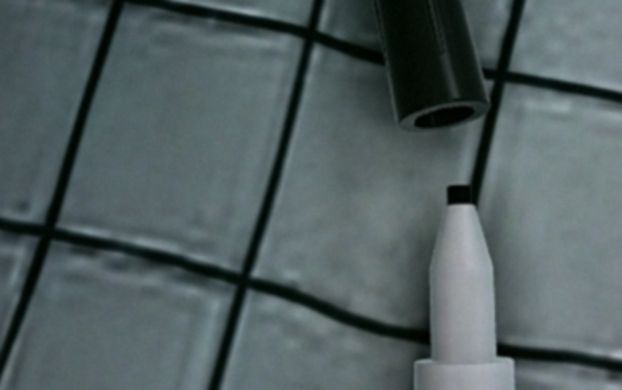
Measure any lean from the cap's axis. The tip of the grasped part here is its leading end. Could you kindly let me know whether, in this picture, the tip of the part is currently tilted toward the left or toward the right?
The tip is tilted toward the right.
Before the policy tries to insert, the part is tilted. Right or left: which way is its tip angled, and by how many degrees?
Right, 11 degrees
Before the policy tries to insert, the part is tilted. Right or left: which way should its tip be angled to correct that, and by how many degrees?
Left, 11 degrees
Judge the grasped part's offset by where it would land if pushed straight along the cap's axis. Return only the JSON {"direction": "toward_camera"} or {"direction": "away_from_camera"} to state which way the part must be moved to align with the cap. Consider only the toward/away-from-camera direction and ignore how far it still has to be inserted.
{"direction": "away_from_camera"}
